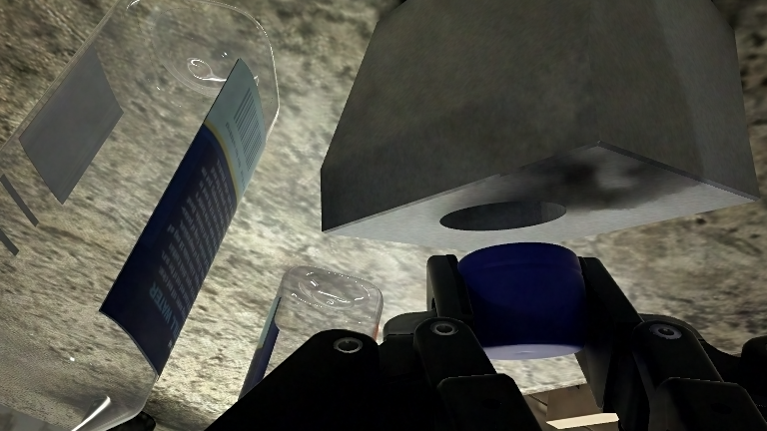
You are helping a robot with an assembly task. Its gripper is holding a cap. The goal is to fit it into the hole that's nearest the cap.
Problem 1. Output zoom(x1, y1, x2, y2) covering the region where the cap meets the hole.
zoom(400, 191, 640, 431)
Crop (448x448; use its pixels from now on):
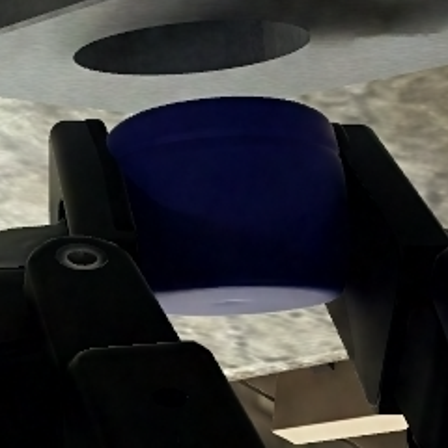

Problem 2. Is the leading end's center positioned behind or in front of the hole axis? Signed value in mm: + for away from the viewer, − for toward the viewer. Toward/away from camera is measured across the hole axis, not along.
-0.7

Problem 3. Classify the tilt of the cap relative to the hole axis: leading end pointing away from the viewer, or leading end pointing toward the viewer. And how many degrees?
7° away

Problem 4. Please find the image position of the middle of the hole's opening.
(190,50)

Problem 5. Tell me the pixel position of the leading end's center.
(215,127)

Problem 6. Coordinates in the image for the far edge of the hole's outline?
(193,73)

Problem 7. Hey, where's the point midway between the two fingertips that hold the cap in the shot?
(203,188)

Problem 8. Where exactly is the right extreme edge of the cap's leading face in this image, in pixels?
(329,118)

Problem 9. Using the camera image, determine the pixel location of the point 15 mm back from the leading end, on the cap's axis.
(226,237)

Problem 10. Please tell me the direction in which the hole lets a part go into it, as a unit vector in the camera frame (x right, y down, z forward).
[-0.05, -0.97, 0.24]

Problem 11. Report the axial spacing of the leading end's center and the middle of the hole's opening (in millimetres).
11.1

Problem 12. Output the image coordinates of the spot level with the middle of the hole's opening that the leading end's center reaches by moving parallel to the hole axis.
(207,47)
